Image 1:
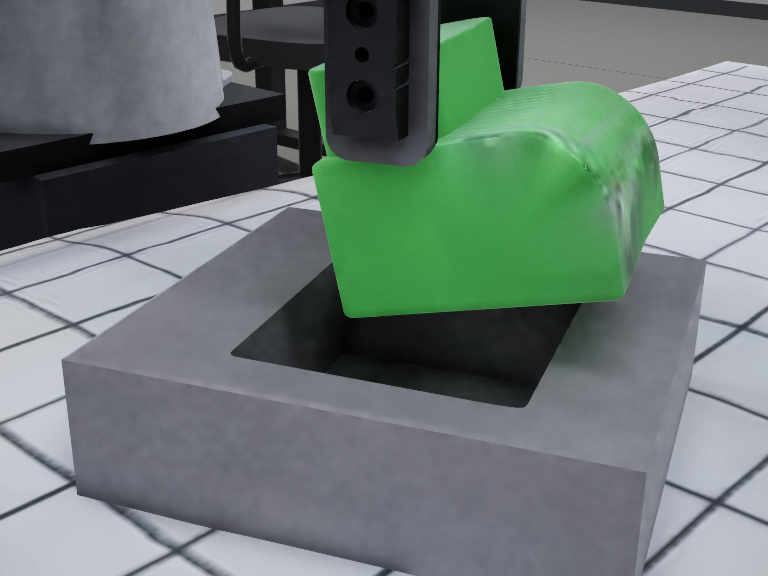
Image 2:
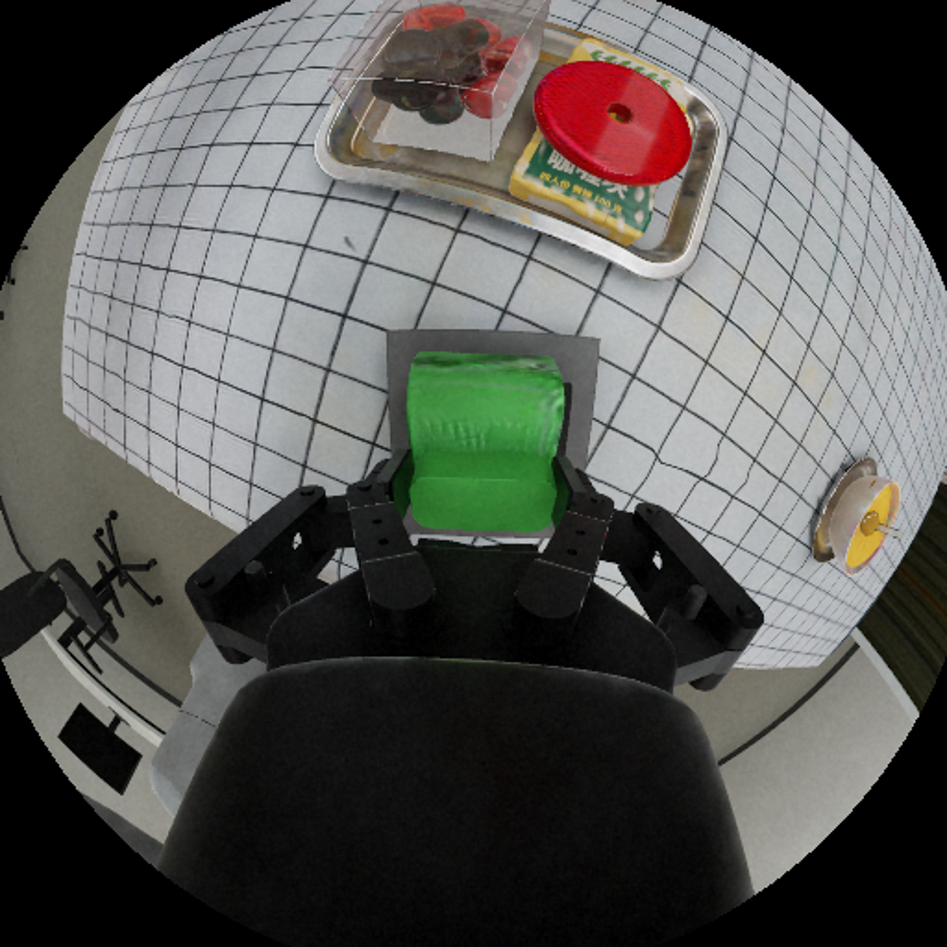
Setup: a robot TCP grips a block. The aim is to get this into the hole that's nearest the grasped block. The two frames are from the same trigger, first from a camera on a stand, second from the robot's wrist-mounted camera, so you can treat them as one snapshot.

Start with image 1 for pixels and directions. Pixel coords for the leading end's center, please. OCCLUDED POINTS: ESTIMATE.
[512, 262]

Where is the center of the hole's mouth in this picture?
[419, 318]

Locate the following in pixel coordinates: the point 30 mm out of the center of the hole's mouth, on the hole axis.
[421, 197]

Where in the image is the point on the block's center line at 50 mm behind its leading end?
[474, 52]

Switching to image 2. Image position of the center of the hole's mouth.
[507, 439]

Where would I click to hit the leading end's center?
[482, 411]

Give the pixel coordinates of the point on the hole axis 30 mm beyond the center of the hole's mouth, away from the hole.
[510, 458]

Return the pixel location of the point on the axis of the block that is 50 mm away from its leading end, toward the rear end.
[480, 469]

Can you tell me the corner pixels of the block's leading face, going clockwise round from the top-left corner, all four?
[417, 350], [552, 355], [537, 464], [423, 460]

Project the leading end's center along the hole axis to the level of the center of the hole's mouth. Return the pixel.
[482, 406]

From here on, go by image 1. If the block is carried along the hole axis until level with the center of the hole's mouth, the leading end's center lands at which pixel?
[509, 308]

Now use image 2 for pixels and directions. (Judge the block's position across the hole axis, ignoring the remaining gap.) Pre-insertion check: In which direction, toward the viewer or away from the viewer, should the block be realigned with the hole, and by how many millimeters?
Away from the viewer, 20.0 mm

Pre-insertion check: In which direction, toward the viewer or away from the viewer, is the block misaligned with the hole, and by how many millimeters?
Toward the viewer, 20.0 mm

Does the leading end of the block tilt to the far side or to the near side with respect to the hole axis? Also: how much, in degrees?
near side, 13°

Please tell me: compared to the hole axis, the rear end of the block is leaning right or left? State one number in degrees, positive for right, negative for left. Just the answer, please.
-2
